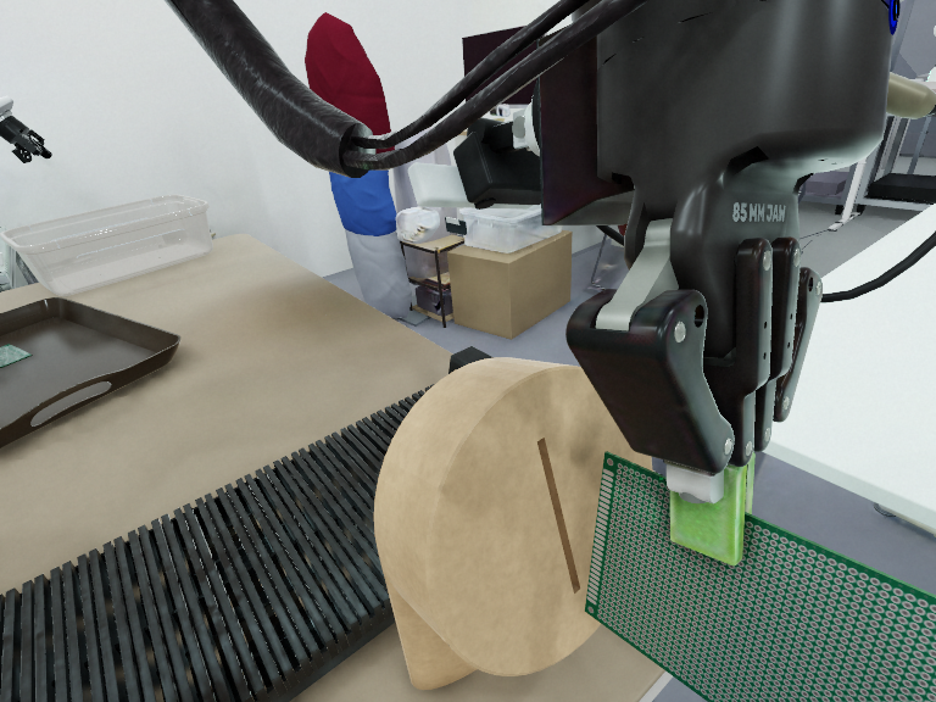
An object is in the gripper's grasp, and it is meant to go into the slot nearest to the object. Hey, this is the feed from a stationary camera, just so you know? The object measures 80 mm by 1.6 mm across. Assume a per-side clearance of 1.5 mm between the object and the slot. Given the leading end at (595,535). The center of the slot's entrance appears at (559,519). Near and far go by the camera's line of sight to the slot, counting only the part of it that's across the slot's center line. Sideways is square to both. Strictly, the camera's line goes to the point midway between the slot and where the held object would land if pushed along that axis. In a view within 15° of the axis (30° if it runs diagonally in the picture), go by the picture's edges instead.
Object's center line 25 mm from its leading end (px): (648,566)
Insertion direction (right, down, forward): [-0.57, -0.07, 0.82]
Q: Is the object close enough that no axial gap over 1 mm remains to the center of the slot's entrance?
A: No
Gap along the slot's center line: 20 mm
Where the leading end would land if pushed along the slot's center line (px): (562,519)
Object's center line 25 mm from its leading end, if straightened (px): (644,559)
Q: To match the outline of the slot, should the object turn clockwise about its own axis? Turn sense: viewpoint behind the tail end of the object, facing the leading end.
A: No
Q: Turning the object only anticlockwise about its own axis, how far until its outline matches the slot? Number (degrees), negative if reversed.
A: 13
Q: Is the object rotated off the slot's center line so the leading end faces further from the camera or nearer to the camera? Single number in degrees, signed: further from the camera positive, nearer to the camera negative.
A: -11
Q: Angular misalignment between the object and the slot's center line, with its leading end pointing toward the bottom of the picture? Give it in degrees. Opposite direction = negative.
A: -5
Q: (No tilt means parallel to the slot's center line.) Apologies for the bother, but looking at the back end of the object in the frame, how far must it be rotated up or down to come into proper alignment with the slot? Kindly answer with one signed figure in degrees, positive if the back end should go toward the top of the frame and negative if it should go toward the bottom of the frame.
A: +5°
